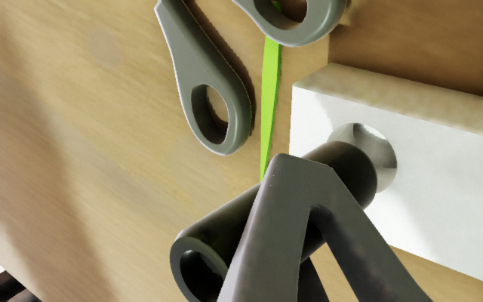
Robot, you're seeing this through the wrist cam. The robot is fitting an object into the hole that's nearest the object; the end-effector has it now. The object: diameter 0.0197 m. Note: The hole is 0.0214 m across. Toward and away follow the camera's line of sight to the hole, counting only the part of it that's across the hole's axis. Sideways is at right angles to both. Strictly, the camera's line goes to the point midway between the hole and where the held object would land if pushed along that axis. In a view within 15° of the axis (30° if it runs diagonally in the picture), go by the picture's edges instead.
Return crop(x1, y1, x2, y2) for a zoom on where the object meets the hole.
crop(150, 2, 450, 302)
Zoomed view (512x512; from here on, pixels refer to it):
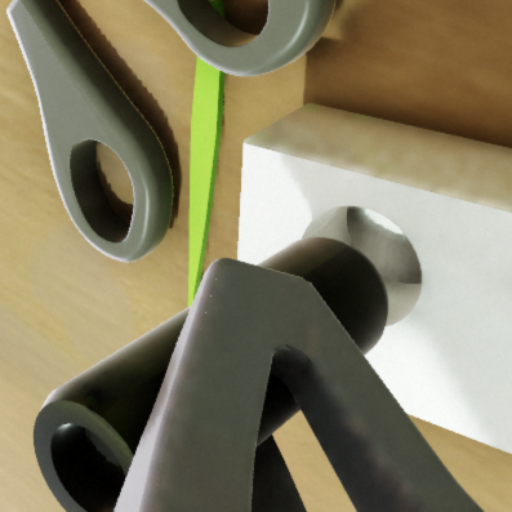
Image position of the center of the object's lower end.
[334, 293]
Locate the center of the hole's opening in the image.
[358, 268]
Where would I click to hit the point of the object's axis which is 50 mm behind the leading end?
[113, 453]
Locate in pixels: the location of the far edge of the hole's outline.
[319, 303]
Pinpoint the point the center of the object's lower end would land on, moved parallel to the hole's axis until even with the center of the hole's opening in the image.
[366, 264]
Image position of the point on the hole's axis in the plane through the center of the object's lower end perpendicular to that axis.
[325, 297]
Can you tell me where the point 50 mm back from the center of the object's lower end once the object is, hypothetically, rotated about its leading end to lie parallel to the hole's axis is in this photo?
[136, 473]
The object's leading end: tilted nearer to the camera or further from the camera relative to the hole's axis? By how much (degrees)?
nearer, 1 degree
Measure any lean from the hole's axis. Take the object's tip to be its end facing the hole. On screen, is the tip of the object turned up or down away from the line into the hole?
down
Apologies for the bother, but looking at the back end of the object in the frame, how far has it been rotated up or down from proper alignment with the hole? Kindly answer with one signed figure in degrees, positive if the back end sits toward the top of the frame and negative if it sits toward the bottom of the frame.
+4°
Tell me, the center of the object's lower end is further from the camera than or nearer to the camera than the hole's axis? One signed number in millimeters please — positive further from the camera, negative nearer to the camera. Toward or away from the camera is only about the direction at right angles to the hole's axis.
-1.6
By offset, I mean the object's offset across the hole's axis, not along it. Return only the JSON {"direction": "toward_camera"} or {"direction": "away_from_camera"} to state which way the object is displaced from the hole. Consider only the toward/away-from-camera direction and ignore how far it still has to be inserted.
{"direction": "toward_camera"}
